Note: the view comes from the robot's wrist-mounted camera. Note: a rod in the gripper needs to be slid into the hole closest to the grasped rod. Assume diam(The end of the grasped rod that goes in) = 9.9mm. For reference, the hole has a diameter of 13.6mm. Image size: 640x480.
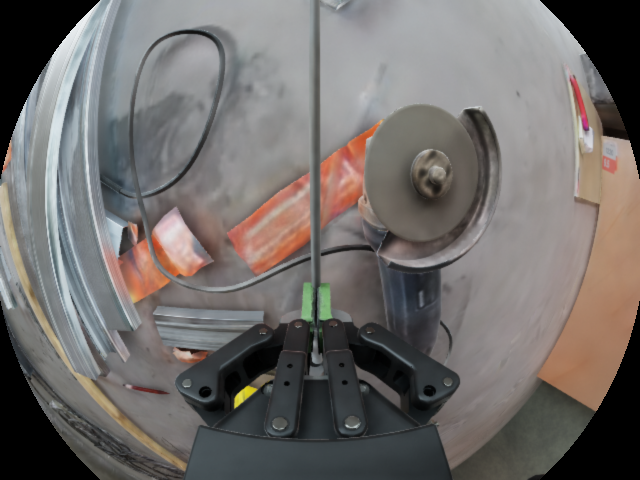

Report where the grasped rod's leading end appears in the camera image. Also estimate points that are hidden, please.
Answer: (317, 360)

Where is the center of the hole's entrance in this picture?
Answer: (315, 361)

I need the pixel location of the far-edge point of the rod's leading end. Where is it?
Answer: (317, 357)

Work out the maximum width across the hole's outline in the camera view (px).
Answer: 15

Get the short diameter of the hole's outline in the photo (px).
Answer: 10

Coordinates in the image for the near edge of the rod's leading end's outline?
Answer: (317, 365)

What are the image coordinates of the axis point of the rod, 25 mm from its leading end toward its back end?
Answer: (317, 343)

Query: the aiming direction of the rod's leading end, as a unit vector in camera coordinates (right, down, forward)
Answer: [0.00, 0.92, 0.38]

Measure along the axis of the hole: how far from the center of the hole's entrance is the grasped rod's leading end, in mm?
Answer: 3.9 mm

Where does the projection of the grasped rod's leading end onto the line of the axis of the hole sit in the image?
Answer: (315, 359)

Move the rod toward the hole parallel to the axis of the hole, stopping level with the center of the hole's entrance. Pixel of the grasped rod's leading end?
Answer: (317, 363)

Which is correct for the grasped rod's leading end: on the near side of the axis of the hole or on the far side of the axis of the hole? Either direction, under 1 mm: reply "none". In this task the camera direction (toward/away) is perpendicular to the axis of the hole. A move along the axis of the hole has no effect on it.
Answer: near side

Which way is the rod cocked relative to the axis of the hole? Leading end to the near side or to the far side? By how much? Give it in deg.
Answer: 6.9° to the far side

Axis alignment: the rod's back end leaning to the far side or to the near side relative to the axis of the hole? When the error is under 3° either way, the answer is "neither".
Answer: near side

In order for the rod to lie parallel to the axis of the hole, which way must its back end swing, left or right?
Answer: right

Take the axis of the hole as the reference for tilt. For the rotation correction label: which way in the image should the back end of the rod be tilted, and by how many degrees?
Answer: Right, 2.9°
